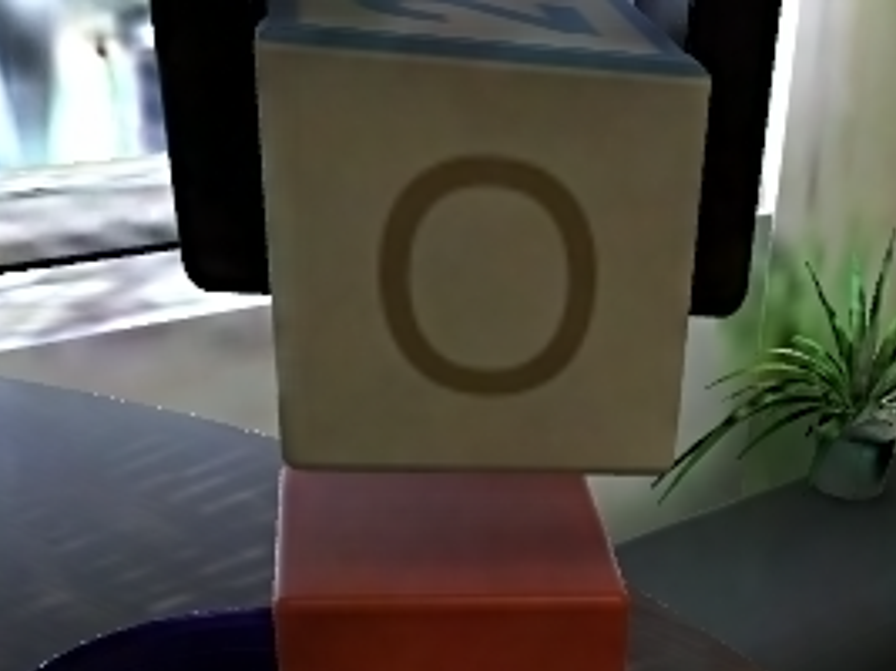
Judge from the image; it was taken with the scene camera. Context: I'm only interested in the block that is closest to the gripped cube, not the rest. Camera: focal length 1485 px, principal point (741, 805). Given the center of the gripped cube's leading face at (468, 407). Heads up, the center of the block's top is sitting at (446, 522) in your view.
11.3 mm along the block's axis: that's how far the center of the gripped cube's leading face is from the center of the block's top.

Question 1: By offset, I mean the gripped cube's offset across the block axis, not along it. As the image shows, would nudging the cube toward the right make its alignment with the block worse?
Yes
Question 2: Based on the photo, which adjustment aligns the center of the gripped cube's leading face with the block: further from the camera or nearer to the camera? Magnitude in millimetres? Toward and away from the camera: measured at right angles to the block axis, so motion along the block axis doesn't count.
further, 1 mm
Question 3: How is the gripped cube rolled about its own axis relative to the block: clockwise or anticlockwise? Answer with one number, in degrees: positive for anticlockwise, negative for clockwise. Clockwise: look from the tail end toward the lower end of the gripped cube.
1
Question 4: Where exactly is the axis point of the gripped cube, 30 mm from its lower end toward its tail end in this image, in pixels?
(471, 18)
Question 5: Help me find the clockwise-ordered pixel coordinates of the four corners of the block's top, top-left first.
(278, 456), (585, 459), (634, 597), (270, 602)
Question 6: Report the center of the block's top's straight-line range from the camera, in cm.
14.0 cm
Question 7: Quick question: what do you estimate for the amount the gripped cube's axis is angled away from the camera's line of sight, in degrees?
69°
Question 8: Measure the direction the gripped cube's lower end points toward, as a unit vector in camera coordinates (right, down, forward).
[-0.11, 0.81, 0.57]
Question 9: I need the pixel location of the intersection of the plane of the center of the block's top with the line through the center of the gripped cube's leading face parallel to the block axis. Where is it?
(468, 528)
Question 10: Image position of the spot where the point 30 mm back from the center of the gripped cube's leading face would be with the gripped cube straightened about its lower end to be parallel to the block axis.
(466, 17)
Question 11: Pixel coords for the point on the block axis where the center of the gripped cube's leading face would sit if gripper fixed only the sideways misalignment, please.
(444, 402)
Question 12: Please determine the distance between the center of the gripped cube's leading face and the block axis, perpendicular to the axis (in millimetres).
2 mm
